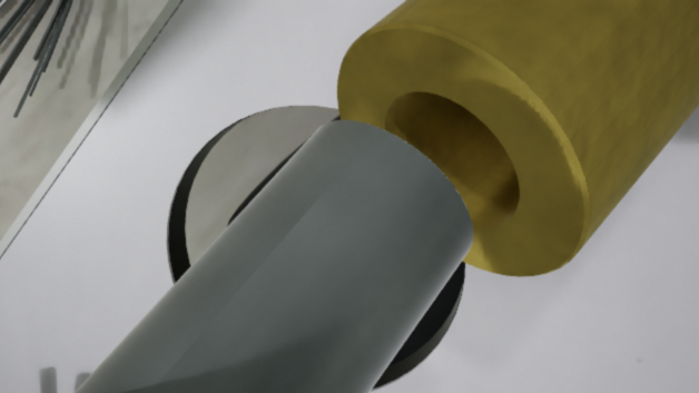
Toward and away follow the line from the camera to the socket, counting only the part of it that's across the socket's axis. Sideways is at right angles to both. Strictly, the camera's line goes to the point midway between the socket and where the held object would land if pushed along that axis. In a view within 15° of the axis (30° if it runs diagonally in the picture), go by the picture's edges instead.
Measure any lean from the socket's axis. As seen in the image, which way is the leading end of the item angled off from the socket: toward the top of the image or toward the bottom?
top
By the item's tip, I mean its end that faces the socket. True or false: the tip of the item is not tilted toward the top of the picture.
False
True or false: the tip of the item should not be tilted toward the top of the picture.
True
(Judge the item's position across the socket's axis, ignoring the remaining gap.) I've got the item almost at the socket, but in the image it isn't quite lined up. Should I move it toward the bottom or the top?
bottom
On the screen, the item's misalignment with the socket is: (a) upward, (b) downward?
(a) upward
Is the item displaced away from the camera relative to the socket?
No
